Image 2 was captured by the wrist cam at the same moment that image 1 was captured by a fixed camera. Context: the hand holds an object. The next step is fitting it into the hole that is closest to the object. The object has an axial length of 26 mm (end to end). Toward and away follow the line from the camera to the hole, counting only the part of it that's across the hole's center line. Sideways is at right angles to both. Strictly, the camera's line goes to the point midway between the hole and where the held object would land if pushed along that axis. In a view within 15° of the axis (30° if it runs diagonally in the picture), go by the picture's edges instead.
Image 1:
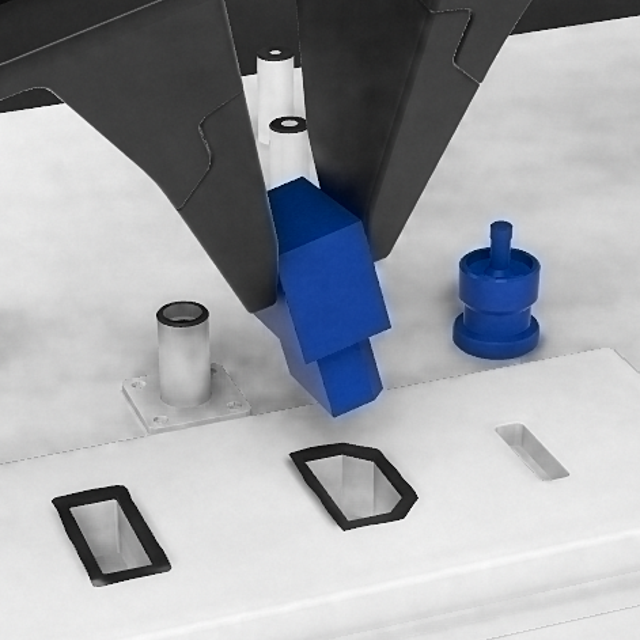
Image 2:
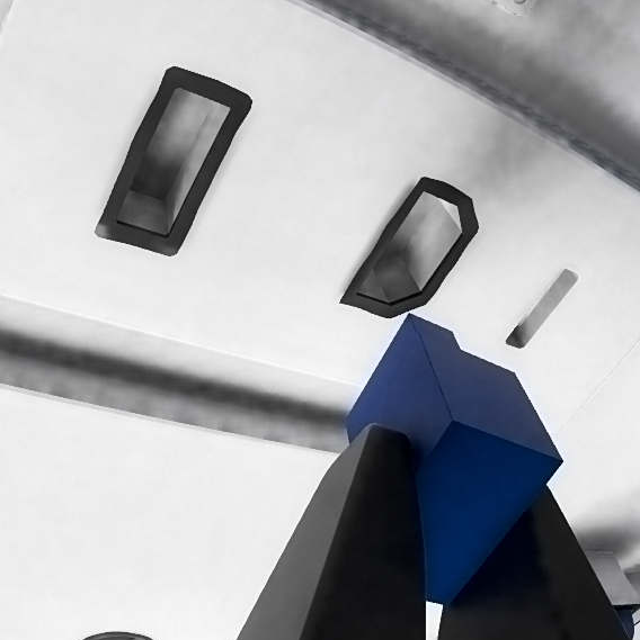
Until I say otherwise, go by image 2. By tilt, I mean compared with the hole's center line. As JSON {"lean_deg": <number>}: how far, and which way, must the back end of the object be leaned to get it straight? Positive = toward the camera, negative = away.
{"lean_deg": -14}
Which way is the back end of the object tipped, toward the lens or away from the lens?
Toward the lens
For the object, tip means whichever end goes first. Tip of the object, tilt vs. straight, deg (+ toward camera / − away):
-14°
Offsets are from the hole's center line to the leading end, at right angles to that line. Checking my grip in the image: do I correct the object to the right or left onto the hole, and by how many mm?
Right, 9 mm
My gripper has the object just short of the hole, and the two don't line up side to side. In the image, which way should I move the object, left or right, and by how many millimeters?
Right, 9 mm
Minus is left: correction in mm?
9 mm
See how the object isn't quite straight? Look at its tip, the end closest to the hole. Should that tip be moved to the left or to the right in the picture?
Left
